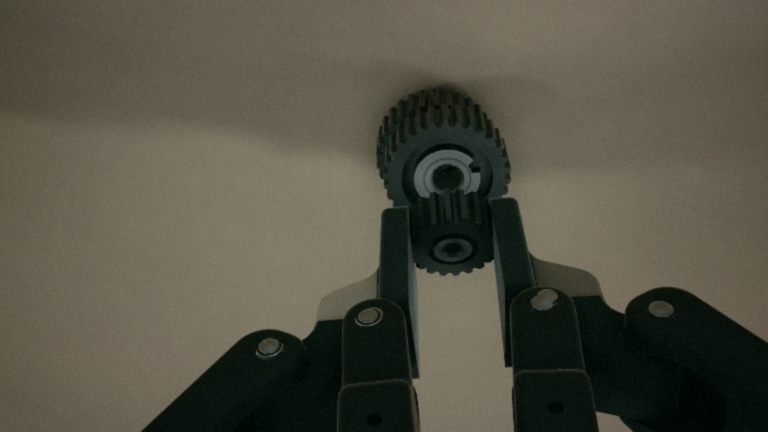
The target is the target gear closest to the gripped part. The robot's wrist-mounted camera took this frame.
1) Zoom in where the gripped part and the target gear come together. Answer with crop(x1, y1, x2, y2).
crop(320, 70, 580, 330)
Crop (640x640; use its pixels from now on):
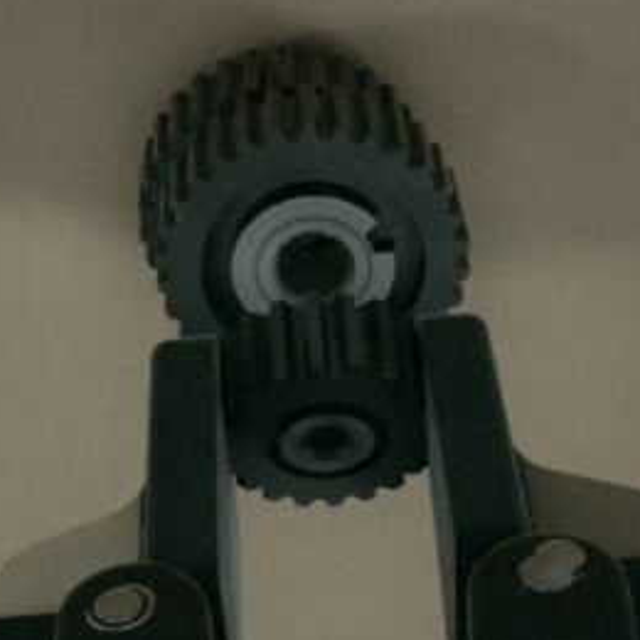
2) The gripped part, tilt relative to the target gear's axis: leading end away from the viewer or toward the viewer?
toward
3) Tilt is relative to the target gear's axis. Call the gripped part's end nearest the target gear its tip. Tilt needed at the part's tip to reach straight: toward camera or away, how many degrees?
Away, 18.6°
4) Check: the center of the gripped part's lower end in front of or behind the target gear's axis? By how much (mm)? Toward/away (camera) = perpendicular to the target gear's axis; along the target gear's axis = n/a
behind, 3.4 mm
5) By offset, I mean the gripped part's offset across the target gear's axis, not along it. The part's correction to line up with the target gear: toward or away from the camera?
Toward
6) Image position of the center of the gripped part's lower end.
[320, 364]
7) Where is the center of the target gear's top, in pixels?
[312, 268]
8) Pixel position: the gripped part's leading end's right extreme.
[434, 354]
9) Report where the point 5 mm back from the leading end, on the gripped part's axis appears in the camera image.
[324, 404]
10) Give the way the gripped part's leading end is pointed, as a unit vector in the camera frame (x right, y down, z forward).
[-0.02, -0.77, 0.64]
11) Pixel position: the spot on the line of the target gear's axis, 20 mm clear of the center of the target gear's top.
[321, 372]
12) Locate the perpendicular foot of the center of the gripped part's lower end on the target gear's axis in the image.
[318, 336]
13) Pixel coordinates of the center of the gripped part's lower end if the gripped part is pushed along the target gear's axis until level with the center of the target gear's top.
[314, 296]
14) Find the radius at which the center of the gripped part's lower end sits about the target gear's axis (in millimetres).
3.4 mm
